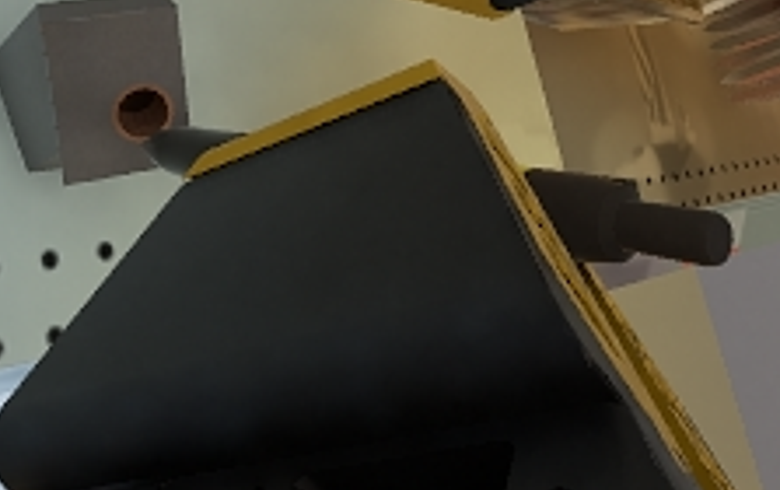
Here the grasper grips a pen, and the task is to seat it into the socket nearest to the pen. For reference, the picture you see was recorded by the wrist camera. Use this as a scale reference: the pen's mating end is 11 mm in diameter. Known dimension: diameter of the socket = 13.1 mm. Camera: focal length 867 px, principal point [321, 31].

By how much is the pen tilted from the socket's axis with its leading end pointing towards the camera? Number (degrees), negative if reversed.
-7
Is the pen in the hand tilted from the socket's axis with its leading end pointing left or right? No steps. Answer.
Left
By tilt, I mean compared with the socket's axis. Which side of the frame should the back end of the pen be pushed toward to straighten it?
Left
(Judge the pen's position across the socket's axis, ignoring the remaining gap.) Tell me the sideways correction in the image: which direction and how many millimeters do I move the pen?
Right, 2 mm
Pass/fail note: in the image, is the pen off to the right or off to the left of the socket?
Off to the left
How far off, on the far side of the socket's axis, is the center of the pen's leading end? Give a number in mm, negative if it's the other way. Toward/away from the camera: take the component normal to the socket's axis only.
1
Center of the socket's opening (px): [143, 113]
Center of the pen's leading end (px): [147, 145]
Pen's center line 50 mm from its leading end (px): [256, 162]
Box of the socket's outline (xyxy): [117, 89, 168, 136]
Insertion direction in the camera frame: [-0.32, -0.21, 0.92]
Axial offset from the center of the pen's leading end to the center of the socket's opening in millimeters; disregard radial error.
Unclear at this size: roughly 13 to 37 mm. A closer look would help.
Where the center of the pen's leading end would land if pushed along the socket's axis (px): [137, 121]
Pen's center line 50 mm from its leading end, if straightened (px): [184, 234]
